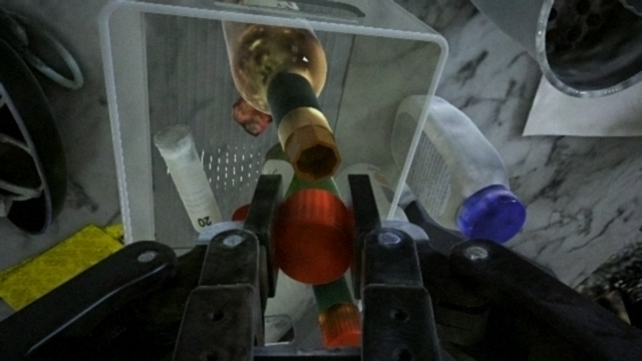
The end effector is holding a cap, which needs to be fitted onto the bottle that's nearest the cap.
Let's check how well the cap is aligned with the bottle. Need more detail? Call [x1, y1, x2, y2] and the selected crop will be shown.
[200, 110, 390, 300]
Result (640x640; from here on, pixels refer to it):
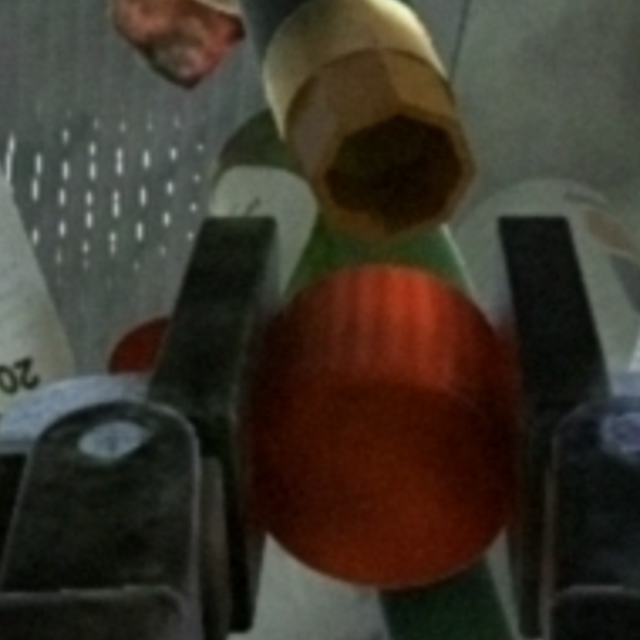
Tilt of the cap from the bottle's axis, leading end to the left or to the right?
right
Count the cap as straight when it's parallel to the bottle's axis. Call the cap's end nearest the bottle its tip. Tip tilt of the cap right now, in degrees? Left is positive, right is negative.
-8°
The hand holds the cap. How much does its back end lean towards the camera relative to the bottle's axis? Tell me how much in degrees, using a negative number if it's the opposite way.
13
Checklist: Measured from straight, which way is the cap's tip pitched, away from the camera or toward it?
The tip is pitched 13° away from the camera.
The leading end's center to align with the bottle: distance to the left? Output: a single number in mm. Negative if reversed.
-7.5
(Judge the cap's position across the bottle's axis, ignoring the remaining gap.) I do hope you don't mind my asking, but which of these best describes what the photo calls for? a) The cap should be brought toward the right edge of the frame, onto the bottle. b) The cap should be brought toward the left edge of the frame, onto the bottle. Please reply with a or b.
a
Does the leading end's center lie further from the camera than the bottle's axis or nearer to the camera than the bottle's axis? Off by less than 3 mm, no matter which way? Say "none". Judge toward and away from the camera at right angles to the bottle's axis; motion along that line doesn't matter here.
none
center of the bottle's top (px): [392, 177]
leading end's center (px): [383, 369]
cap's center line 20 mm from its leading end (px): [384, 495]
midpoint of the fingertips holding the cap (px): [384, 307]
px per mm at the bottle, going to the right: 9.2
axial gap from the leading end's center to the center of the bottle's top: 27.5 mm
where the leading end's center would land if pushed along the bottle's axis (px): [329, 203]
